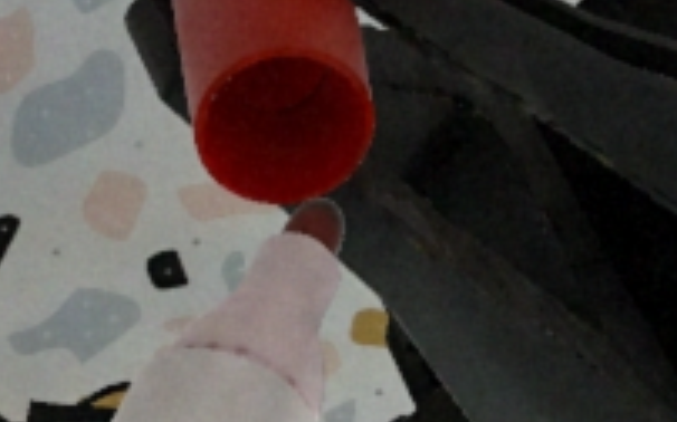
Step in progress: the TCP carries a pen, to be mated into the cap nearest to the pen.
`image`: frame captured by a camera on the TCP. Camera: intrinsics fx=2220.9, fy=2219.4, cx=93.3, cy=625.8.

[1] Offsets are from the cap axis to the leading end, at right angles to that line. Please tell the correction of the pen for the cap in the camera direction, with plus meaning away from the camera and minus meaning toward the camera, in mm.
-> -2.1 mm
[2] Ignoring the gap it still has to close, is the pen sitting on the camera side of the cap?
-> No
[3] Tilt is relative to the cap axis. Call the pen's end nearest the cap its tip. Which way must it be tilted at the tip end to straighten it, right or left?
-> left
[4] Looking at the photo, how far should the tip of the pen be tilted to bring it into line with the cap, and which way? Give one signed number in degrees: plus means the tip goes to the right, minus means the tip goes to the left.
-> -23°
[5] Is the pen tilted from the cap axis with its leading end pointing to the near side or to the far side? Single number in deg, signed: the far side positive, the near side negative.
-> -4
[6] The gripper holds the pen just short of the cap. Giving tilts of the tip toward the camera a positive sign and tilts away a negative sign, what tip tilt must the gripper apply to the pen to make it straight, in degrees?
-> -4°
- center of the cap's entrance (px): (284, 128)
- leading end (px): (327, 205)
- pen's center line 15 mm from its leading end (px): (271, 324)
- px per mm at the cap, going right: 11.8
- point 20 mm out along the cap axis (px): (303, 263)
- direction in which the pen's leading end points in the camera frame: [0.35, -0.74, 0.57]
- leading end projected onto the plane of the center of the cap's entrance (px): (316, 144)
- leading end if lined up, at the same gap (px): (293, 189)
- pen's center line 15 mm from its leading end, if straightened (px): (344, 312)
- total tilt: 23°
